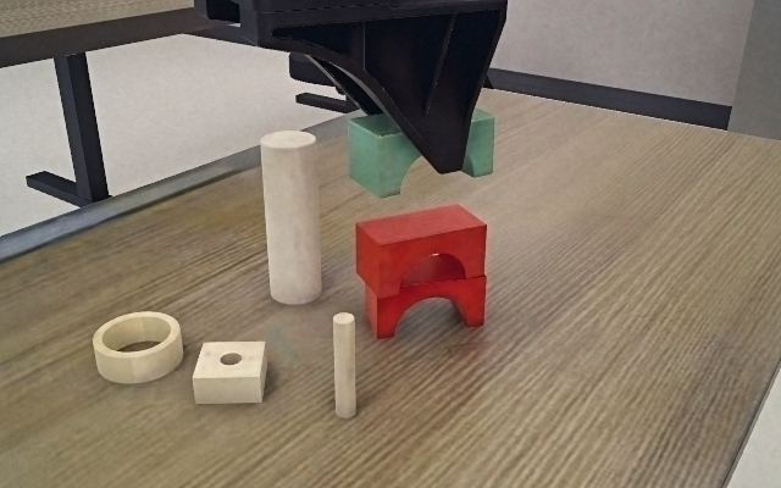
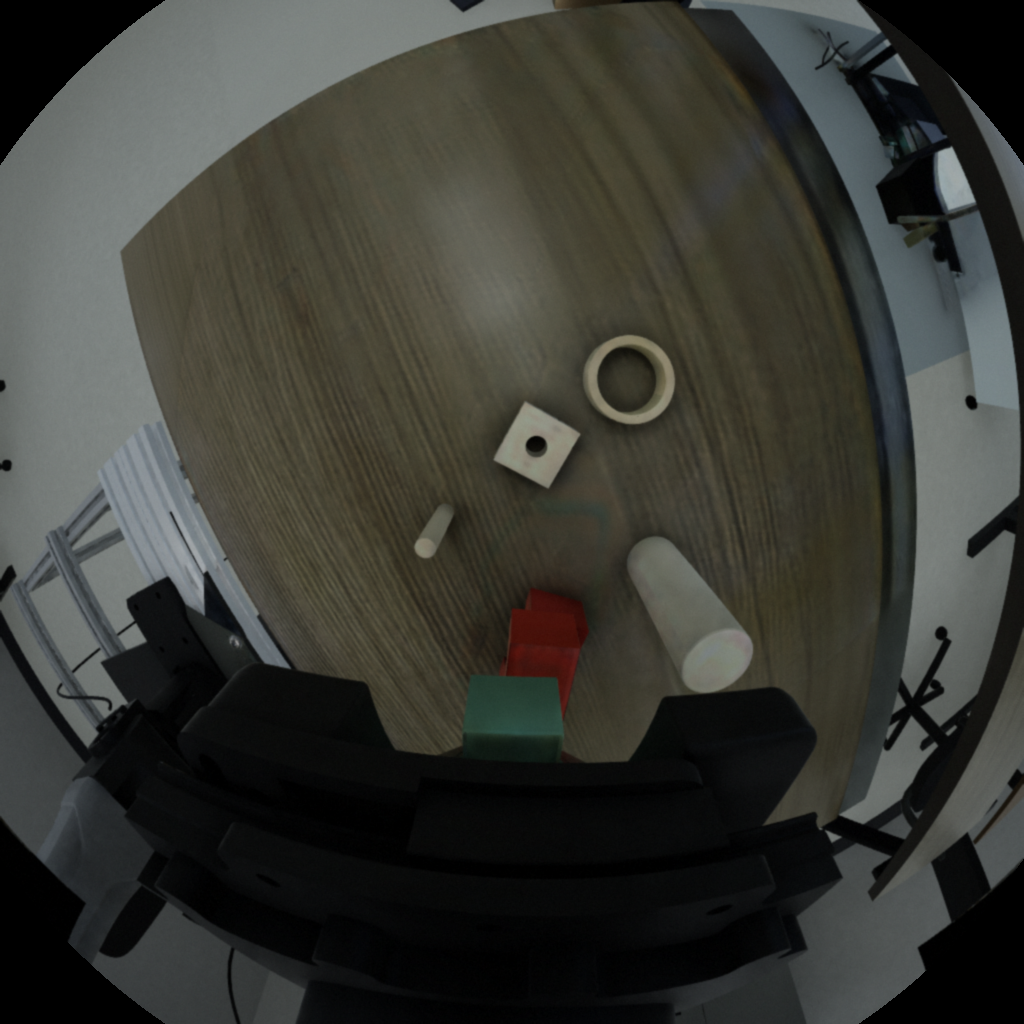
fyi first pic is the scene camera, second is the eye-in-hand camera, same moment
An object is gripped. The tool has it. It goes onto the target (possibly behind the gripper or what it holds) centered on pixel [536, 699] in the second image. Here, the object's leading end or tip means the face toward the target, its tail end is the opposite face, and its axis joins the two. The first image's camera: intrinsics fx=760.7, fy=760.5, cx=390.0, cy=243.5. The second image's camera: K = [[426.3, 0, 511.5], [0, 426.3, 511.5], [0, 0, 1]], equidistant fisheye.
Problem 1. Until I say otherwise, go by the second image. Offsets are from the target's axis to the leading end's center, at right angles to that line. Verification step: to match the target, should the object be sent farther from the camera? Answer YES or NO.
YES
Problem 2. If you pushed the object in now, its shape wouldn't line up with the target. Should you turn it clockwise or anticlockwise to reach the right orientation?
Turn it clockwise.
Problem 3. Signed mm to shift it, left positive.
-10.3 mm
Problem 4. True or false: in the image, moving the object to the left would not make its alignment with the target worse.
False
